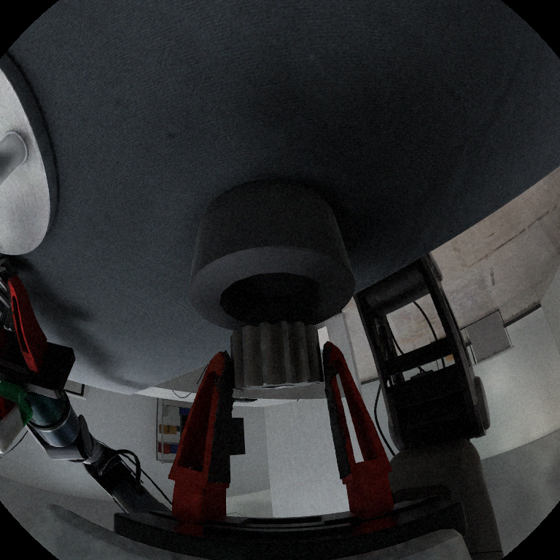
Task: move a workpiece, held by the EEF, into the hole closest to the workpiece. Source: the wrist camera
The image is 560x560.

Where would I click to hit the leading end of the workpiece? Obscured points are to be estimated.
(274, 334)

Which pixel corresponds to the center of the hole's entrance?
(272, 303)

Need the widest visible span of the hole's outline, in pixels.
106 px

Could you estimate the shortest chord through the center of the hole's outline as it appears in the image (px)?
52 px

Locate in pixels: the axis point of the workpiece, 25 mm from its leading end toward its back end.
(277, 385)

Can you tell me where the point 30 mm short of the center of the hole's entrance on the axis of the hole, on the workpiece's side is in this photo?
(278, 375)

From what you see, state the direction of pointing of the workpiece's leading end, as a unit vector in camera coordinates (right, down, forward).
[-0.08, -0.88, 0.47]

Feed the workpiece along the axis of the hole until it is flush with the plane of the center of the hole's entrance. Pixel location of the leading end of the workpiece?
(273, 325)

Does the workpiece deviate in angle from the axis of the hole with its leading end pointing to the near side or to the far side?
near side

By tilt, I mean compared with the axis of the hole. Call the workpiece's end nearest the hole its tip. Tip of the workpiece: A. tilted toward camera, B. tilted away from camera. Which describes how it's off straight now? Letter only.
A

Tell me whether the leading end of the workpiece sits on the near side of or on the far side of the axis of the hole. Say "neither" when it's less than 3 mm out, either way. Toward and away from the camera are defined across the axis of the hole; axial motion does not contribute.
far side

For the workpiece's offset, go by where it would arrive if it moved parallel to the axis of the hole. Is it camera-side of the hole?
No.

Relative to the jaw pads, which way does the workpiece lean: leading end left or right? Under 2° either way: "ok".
ok
